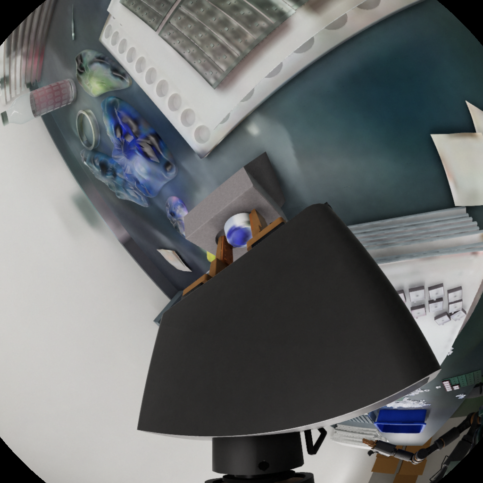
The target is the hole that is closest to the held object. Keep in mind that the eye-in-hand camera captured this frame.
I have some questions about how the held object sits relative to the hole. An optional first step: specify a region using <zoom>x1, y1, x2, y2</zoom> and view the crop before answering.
<zoom>190, 170, 290, 270</zoom>
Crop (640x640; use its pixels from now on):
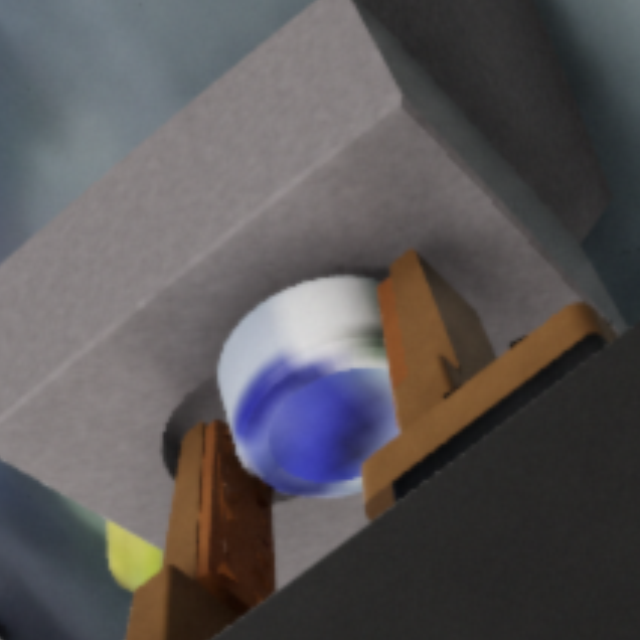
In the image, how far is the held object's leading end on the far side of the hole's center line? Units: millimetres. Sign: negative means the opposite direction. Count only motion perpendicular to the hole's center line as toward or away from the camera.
-14.7
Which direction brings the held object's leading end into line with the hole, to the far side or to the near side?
Far side
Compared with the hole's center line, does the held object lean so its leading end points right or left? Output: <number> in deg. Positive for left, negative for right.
0
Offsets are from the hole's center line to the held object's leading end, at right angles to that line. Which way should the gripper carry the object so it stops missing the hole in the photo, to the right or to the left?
It should carry it to the left.
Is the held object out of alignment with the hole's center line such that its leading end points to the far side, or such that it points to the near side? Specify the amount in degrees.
0 degrees
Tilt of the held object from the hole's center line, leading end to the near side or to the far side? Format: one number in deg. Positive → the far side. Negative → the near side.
0
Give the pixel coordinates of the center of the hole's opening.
(268, 435)
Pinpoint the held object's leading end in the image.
(324, 360)
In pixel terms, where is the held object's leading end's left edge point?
(221, 393)
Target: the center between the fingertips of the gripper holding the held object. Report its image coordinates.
(326, 376)
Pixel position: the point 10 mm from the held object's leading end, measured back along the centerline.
(342, 409)
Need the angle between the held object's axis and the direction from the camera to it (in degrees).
46
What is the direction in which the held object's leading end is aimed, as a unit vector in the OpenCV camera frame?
[-0.24, -0.73, 0.64]
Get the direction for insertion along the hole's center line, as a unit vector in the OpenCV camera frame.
[-0.24, -0.72, 0.65]
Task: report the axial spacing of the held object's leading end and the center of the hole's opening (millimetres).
2.7
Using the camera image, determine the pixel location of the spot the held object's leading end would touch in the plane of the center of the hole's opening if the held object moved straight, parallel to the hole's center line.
(320, 347)
